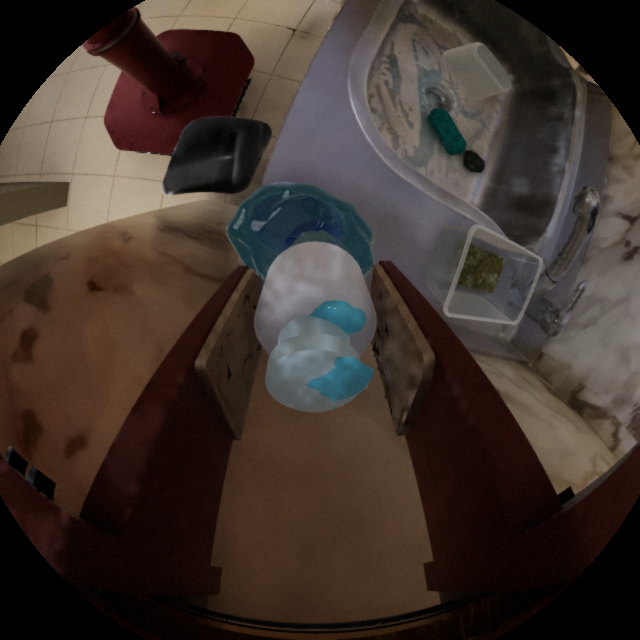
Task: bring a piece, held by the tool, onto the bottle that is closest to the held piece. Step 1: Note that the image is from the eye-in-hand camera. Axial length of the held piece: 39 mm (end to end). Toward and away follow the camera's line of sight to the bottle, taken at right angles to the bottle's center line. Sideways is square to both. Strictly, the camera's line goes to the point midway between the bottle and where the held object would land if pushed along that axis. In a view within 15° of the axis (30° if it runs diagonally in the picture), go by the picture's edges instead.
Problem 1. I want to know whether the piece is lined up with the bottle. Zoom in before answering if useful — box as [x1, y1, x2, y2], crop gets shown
[200, 210, 430, 440]
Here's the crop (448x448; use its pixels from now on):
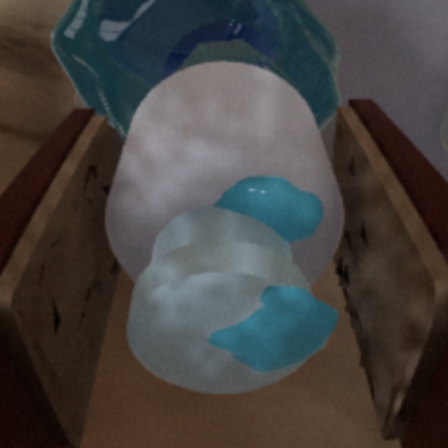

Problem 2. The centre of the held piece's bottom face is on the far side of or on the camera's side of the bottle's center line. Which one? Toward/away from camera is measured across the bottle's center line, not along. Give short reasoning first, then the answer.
Leading end at [223, 153], bottle at [242, 117]
Gap along the axis ≈ 17.6 mm
Pushed straight on, it lands at [207, 118]
Its miss has a component of 15.7 px towards the camera
Scale that way ≈ 4.8 px/mm
Offset = 15.7 / 4.8 = 3.3 mm
Answer: Camera's side

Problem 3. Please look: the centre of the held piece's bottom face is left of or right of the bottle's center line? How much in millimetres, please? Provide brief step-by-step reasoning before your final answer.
Leading end at [223, 153], bottle at [242, 117]
Gap along the axis ≈ 17.6 mm
Pushed straight on, it lands at [207, 118]
Its miss has a component of 30.6 px left
Scale that way ≈ 5.16 px/mm
Offset = 30.6 / 5.16 = 5.9 mm
Answer: 5.9 mm left

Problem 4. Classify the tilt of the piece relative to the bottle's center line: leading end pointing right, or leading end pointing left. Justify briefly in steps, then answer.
Leading end at [223, 153]
30 mm back along its center line: [226, 287]
If it were straight, that would be at [272, 258]
The difference has a component of 55.7 px left
At about 9.1 px/mm, that's 55.7 / 9.1 = 6.1 mm
Its rear end leans asin(6.1 / 30) = 12° that way, so its leading end points right
Answer: Right

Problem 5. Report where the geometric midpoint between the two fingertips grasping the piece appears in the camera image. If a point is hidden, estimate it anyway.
[224, 177]

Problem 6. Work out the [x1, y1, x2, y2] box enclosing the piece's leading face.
[128, 61, 319, 228]

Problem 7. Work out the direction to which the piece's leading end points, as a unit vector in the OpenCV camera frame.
[-0.03, -0.60, 0.80]

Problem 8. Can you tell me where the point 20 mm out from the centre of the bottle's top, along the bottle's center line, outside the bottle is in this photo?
[268, 156]
